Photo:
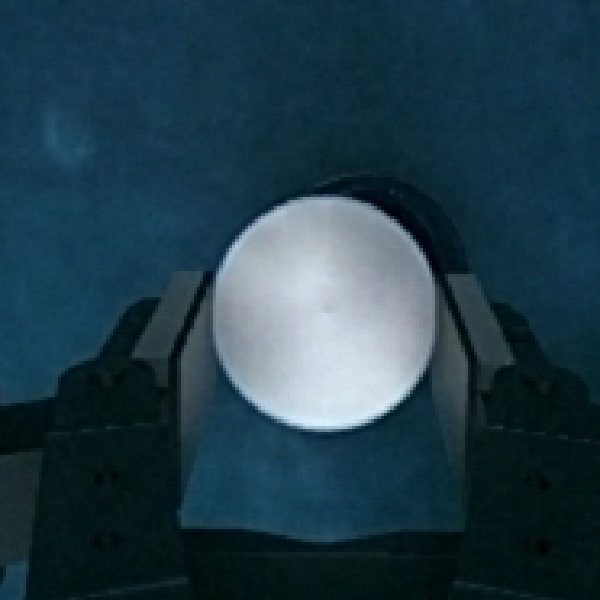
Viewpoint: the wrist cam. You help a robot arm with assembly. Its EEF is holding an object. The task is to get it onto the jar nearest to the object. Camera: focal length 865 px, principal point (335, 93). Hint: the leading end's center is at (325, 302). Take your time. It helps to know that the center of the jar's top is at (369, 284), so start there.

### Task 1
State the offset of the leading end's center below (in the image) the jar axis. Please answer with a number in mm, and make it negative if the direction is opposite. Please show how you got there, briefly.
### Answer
Leading end at (325, 302), jar at (369, 284)
Gap along the axis ≈ 3.4 mm
Pushed straight on, it lands at (325, 299)
Its miss has a component of 15.8 px down in the image
Scale that way ≈ 5.31 px/mm
Offset = 15.8 / 5.31 = 3.0 mm
=> 3.0
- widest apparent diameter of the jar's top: 192 px
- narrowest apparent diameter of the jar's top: 186 px
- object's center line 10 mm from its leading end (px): (325, 311)
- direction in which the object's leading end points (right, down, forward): [-0.01, 0.09, 1.00]
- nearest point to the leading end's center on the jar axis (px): (369, 286)
